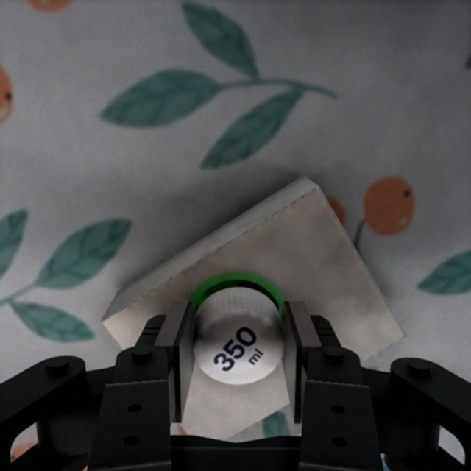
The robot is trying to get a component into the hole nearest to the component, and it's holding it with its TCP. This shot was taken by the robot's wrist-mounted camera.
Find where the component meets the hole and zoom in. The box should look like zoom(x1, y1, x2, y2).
zoom(140, 210, 320, 390)
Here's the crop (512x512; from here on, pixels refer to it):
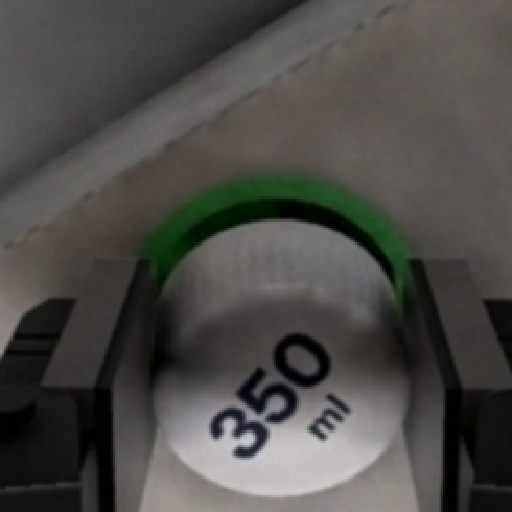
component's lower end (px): (276, 323)
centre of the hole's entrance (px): (274, 321)
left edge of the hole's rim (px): (145, 334)
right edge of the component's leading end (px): (397, 312)
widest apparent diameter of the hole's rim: 260 px
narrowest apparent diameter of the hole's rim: 239 px
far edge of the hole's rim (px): (286, 438)
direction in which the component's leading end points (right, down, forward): [-0.04, -0.41, 0.91]
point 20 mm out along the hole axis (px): (281, 397)
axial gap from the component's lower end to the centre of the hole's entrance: 5.0 mm
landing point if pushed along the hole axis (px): (274, 306)
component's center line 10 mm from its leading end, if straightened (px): (280, 360)

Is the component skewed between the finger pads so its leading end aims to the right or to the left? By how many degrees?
left, 3.1°

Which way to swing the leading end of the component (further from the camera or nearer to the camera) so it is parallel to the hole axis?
further

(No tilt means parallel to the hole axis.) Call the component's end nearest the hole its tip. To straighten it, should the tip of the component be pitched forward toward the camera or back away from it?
The tip should be pitched back away from the camera.

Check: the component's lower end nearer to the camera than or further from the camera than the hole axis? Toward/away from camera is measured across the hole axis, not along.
nearer
